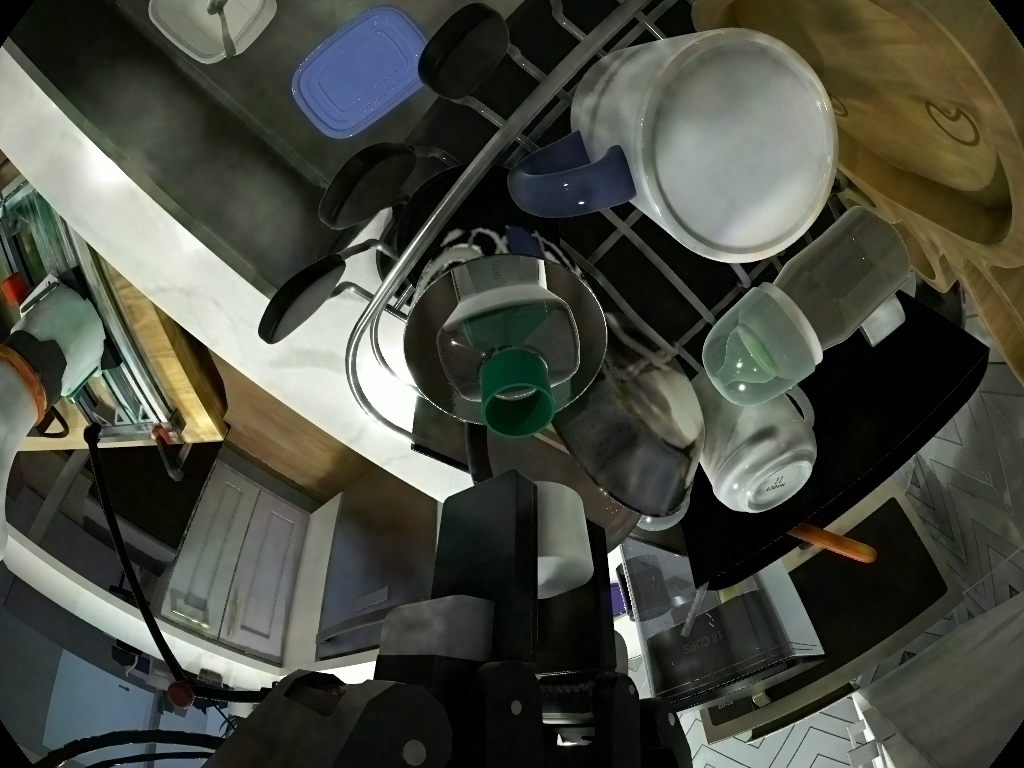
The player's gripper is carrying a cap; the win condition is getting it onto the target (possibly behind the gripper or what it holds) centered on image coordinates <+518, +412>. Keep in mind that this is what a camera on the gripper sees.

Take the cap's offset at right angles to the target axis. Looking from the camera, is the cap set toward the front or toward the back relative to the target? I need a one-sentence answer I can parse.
It is set toward the back.

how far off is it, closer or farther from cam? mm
farther, 5.1 mm

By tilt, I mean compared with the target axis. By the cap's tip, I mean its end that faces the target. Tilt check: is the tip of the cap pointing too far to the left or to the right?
right
